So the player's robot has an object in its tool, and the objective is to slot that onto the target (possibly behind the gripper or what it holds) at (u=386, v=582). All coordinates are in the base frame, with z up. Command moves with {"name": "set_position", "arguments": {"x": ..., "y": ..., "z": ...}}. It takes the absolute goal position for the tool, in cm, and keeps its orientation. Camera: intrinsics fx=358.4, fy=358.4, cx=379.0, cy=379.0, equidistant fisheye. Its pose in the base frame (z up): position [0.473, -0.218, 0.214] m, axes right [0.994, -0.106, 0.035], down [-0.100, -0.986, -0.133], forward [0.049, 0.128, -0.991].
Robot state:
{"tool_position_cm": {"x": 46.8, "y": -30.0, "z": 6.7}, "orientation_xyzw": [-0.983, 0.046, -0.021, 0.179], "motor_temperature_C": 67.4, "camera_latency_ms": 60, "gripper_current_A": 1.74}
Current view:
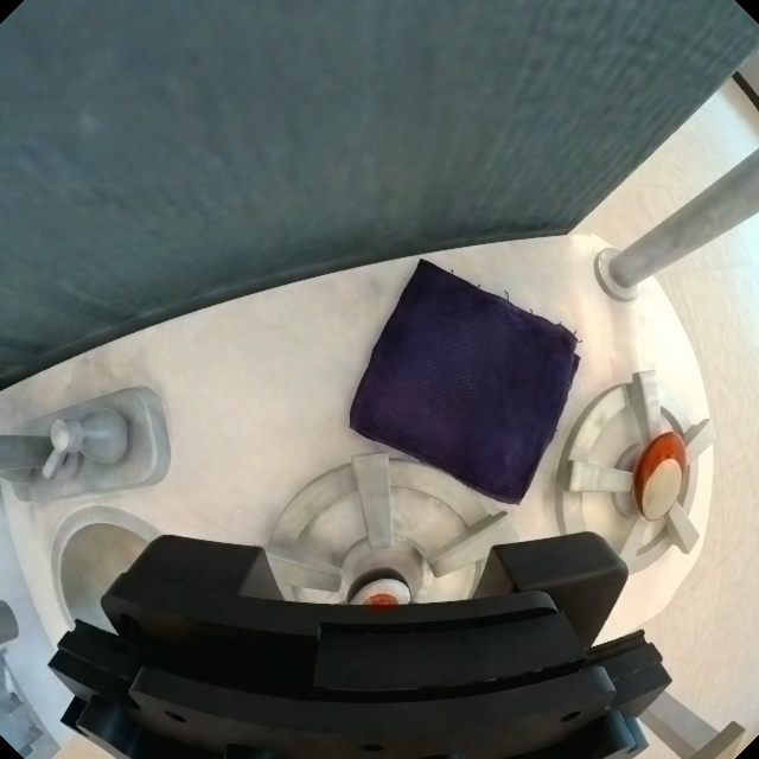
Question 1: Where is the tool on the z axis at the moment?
6.7 cm
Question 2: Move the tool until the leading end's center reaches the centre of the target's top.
{"name": "set_position", "arguments": {"x": 47.4, "y": -29.7, "z": 5.7}}
